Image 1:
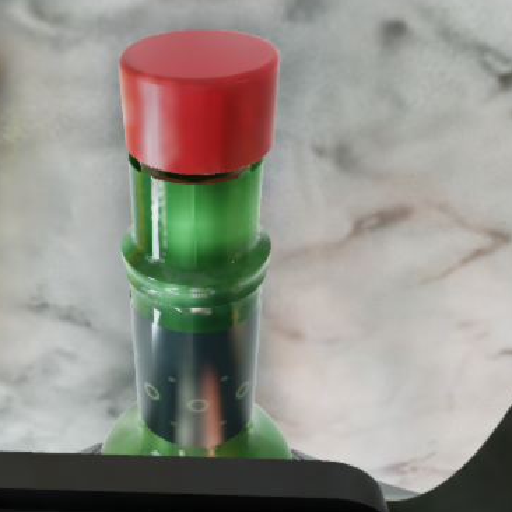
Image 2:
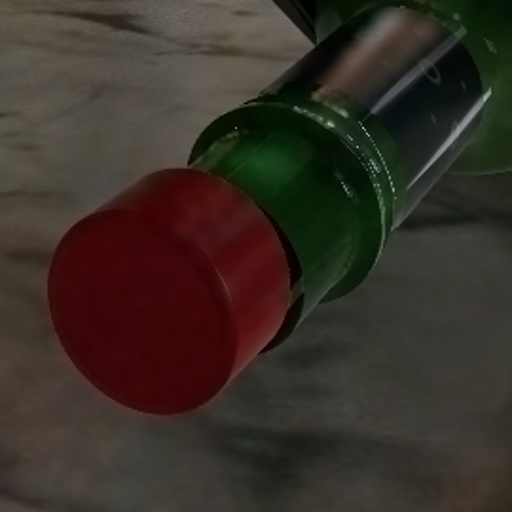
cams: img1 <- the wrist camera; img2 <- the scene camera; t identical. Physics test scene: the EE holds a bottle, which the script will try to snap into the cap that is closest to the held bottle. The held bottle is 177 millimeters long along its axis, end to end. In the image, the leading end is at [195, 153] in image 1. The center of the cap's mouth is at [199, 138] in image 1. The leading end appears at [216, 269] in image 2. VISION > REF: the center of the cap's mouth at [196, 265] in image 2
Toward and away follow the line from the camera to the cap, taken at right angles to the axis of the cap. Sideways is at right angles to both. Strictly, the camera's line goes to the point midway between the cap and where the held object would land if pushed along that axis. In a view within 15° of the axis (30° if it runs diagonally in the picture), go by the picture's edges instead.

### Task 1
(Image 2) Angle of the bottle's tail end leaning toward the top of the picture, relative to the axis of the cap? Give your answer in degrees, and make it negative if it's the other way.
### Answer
+2

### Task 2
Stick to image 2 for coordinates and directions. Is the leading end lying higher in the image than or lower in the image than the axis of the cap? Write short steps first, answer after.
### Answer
Leading end at [216, 269], cap at [196, 265]
Gap along the axis ≈ 3.9 mm
Pushed straight in, it lands at [200, 283]
Its miss has a component of 16.5 px toward the bottom of the picture
Scale that way ≈ 8.94 px/mm
Offset = 16.5 / 8.94 = 1.8 mm
Answer: Lower

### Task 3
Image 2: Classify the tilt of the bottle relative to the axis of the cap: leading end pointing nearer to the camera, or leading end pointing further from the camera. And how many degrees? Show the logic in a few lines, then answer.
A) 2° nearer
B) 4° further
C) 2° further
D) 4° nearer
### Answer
Leading end at [216, 269]
50 mm back along its center line: [379, 108]
If it were straight, that would be at [374, 131]
The difference has a component of 19.0 px nearer to the camera
At about 6.12 px/mm, that's 19.0 / 6.12 = 3.1 mm
Its tail end leans asin(3.1 / 50) = 4° that way, so its leading end points further from the camera
Answer: B
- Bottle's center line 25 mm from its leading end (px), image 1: [195, 276]
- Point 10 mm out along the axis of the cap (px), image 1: [199, 191]
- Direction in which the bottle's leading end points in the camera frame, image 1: [-0.02, -0.85, -0.52]
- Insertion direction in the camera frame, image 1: [-0.04, -0.81, -0.58]
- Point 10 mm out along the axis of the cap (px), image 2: [235, 231]
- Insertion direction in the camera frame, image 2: [-0.48, 0.23, -0.85]
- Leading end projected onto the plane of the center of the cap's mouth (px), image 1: [195, 132]
